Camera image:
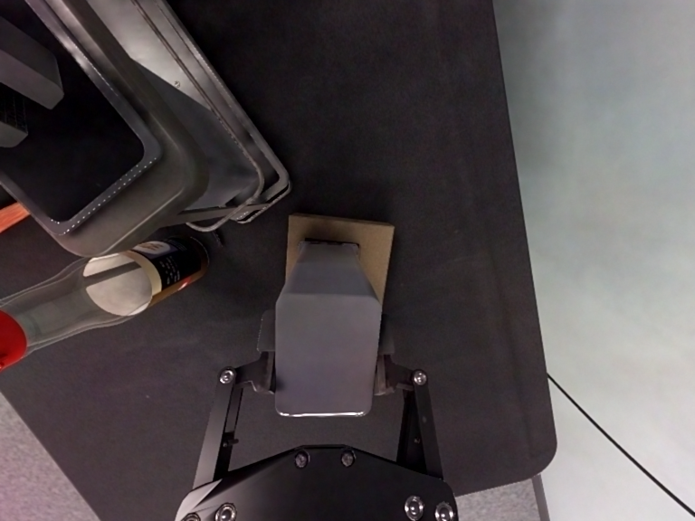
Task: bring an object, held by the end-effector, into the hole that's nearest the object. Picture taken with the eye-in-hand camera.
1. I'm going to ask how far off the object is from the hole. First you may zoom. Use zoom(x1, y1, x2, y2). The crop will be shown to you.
zoom(200, 180, 430, 410)
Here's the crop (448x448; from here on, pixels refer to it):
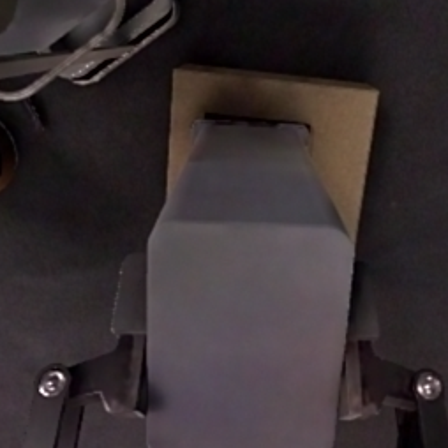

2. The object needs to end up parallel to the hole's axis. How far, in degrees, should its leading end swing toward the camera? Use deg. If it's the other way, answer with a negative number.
2

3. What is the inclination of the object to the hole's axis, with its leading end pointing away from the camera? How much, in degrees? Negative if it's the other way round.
2

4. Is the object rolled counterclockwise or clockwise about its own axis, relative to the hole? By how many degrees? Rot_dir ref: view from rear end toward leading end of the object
counterclockwise, 2 degrees

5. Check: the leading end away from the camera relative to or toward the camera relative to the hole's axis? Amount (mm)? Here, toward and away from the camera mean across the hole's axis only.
0 mm
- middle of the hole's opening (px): (249, 188)
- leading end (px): (247, 191)
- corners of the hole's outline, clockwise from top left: (195, 111), (315, 124), (298, 259), (186, 248)
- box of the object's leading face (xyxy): [187, 118, 309, 259]
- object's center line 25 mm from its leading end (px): (247, 209)
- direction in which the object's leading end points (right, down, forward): [-0.08, -0.22, 0.97]

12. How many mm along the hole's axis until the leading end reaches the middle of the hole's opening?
Can't tell exactly from this far: about 0 to 18 mm. A closer look would help.
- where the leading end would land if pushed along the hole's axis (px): (247, 189)
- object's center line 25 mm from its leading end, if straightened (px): (243, 211)
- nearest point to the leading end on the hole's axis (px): (248, 191)
